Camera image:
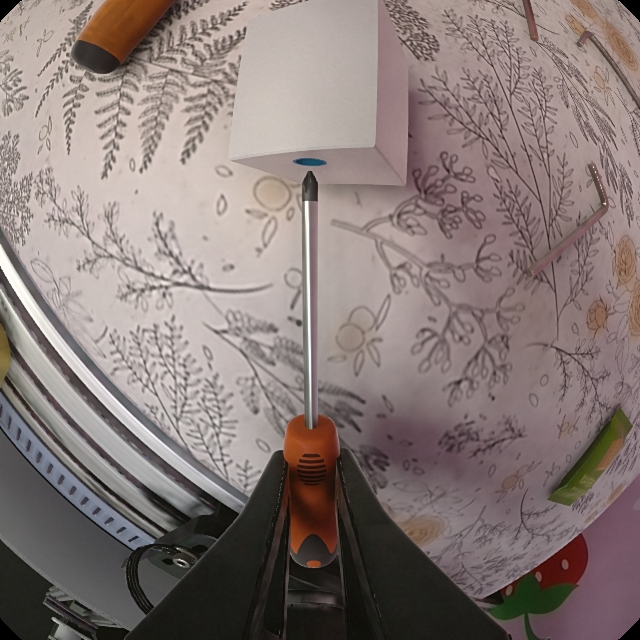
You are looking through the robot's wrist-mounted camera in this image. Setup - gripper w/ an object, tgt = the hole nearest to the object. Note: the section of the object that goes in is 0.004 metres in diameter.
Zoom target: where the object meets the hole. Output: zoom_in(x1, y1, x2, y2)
zoom_in(240, 120, 380, 260)
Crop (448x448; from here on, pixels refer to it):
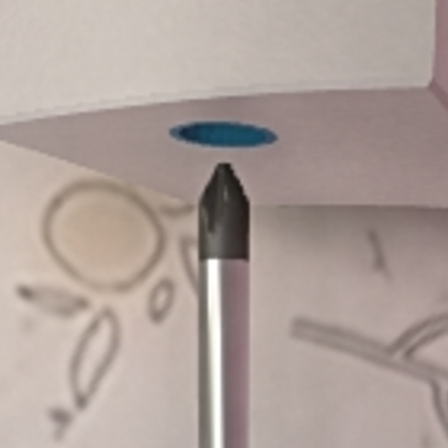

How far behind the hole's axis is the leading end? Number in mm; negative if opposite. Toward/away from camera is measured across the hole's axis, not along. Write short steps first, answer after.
Leading end at (224, 163), hole at (223, 135)
Gap along the axis ≈ 1.5 mm
Pushed straight in, it lands at (225, 145)
Its miss has a component of 10.3 px away from the viewer
Scale that way ≈ 3.12 px/mm
Offset = 10.3 / 3.12 = 3.3 mm
Answer: 3.3

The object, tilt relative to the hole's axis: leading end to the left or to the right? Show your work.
Leading end at (224, 163)
10 mm back along its center line: (223, 290)
If it were straight, that would be at (215, 290)
The difference has a component of 7.5 px to the right
At about 13.2 px/mm, that's 7.5 / 13.2 = 0.6 mm
Its rear end leans asin(0.6 / 10) = 3° that way, so its leading end points to the left
Answer: left
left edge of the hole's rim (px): (178, 133)
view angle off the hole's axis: 76 degrees
